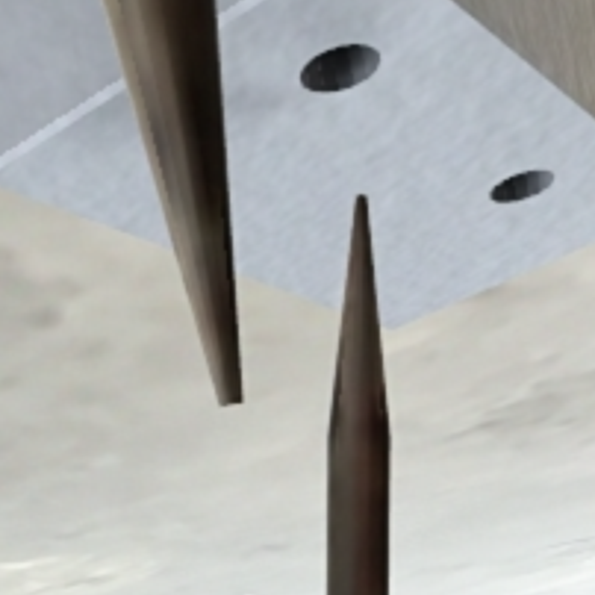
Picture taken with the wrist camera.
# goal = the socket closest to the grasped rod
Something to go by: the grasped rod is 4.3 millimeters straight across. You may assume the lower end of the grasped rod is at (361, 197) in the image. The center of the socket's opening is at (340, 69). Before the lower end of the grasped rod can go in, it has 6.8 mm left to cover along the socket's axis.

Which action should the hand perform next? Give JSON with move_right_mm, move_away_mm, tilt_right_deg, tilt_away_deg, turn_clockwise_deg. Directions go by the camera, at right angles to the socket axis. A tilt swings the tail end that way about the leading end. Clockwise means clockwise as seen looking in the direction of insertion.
{"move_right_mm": 0.2, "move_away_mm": -3.4, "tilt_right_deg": 11, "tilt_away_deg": 2, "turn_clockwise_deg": 0}
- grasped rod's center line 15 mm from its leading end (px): (358, 422)
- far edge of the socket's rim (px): (343, 89)
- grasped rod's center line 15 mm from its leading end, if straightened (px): (402, 417)
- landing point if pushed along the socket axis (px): (342, 95)
